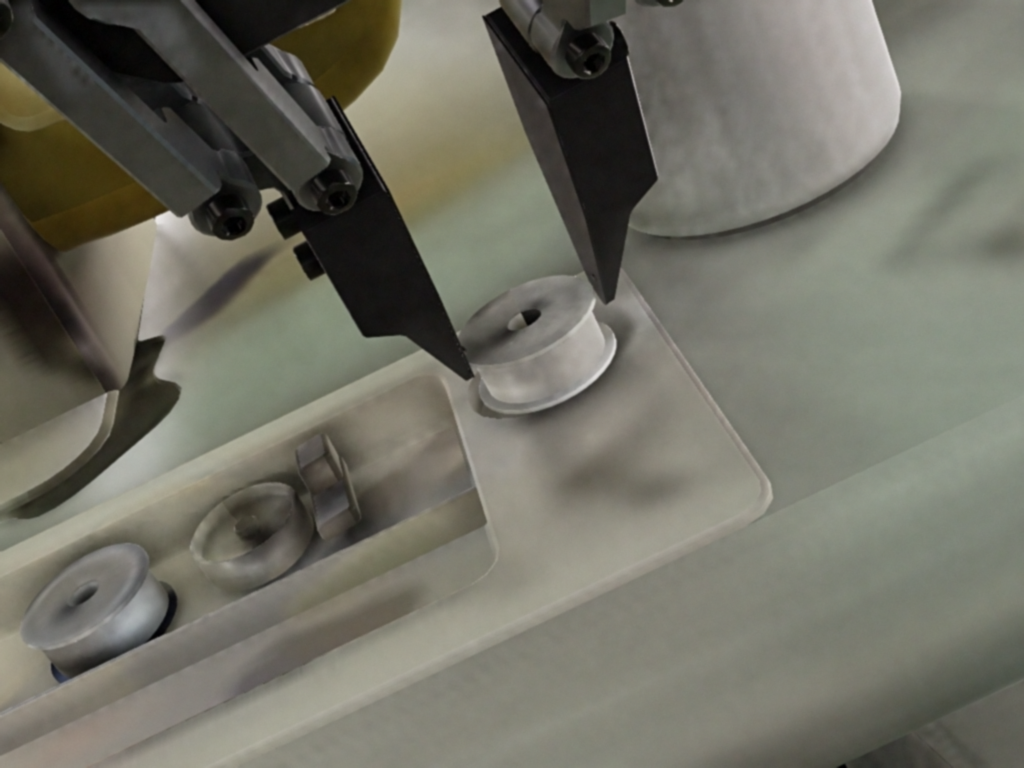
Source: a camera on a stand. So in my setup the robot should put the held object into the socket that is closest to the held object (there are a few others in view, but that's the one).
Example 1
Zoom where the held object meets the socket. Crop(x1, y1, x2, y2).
crop(410, 200, 710, 500)
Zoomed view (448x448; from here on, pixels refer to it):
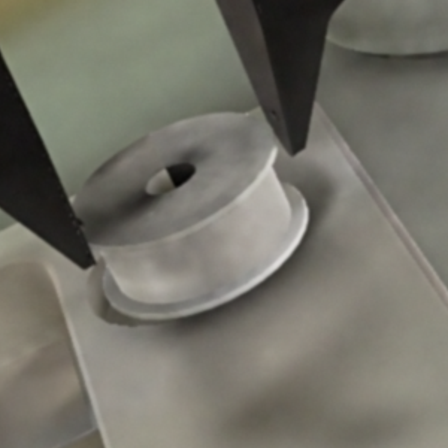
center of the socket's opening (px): (190, 252)
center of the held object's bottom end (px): (206, 250)
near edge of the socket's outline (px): (215, 306)
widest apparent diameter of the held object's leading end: 219 px
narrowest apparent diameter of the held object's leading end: 107 px
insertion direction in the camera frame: [0.39, 0.78, 0.48]
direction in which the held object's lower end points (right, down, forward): [0.40, 0.78, 0.49]
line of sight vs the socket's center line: 61 degrees
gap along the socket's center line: 1.8 mm
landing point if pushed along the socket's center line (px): (212, 262)
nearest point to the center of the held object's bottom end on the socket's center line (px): (184, 241)
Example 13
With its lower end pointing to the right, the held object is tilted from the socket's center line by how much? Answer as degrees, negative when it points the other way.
0
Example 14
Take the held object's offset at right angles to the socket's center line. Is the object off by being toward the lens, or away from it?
Toward the lens, 4.4 mm.
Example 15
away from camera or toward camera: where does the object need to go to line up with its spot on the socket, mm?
away from camera, 4.4 mm
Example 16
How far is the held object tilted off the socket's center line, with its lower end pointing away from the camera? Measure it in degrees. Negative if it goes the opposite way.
0
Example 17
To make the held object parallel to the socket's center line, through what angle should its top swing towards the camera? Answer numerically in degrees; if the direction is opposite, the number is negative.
0
